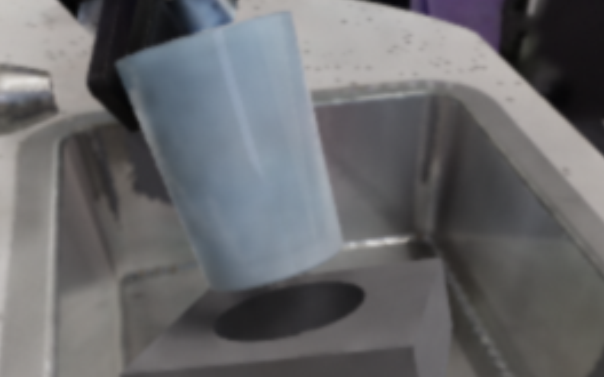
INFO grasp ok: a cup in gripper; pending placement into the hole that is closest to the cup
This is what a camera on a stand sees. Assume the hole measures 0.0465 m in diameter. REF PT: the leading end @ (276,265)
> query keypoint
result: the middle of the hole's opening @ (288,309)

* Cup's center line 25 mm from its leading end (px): (249,183)
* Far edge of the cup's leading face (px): (272,251)
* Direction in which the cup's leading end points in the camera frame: [0.27, 0.90, 0.33]
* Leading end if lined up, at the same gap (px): (278,265)
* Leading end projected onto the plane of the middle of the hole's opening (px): (286,309)
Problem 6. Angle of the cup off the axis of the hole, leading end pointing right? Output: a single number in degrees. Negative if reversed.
+4
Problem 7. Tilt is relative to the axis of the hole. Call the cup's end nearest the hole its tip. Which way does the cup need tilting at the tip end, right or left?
Left
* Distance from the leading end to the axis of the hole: 0.8 mm
